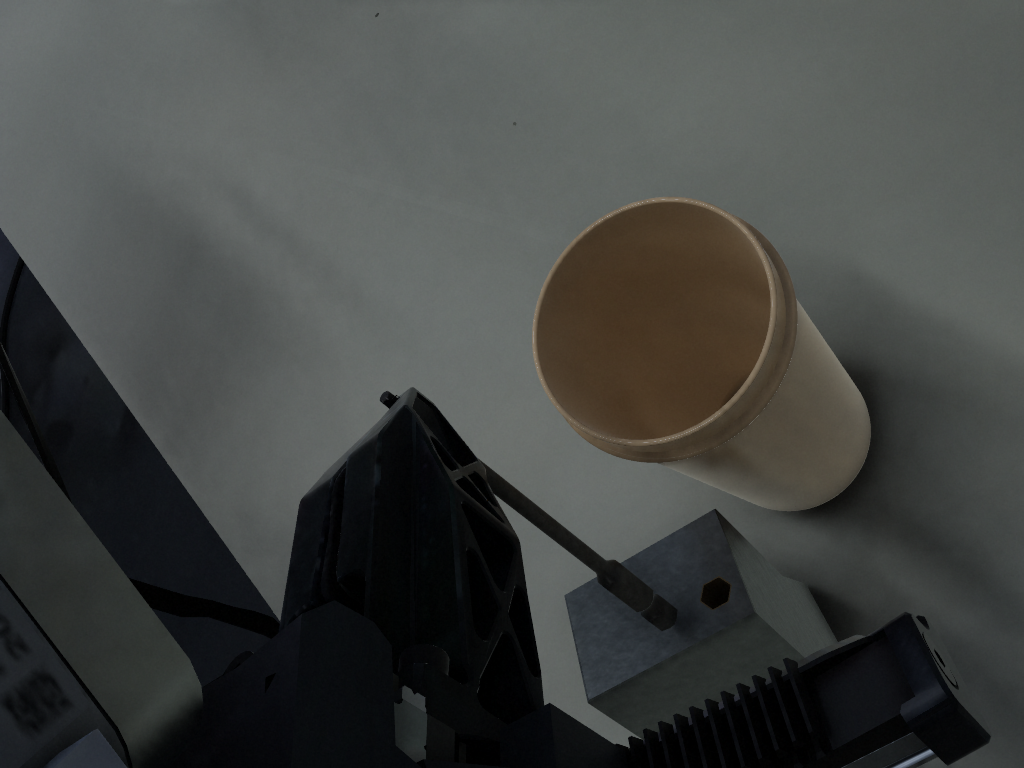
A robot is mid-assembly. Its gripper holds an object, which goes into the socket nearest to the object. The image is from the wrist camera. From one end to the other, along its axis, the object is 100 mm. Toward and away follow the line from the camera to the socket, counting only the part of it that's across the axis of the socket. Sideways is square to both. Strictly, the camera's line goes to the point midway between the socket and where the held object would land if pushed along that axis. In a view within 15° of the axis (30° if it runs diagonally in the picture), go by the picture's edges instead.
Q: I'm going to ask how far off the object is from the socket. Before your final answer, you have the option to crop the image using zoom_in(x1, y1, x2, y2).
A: zoom_in(560, 540, 750, 730)
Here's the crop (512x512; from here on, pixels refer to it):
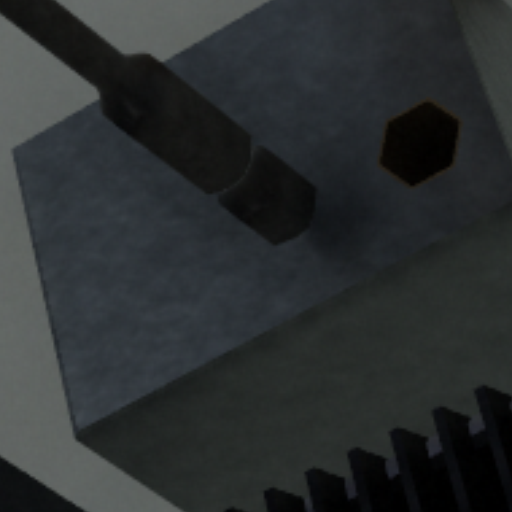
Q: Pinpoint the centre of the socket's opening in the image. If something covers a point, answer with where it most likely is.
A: x=419, y=142
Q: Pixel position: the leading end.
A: x=288, y=211
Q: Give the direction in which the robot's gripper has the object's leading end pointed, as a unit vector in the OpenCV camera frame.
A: [0.59, 0.53, 0.60]
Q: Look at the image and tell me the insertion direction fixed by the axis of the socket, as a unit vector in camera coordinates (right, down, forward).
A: [0.60, 0.55, 0.58]
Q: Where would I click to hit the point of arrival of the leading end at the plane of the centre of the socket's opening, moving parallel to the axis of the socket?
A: x=318, y=236
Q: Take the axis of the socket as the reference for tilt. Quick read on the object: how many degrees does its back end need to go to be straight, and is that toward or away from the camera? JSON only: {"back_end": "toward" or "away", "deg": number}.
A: {"back_end": "away", "deg": 1.6}
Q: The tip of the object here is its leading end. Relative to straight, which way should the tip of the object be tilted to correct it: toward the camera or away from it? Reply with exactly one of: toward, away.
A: toward
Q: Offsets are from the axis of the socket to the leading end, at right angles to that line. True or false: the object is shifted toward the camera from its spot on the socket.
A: False
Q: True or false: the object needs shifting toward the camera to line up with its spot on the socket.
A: True
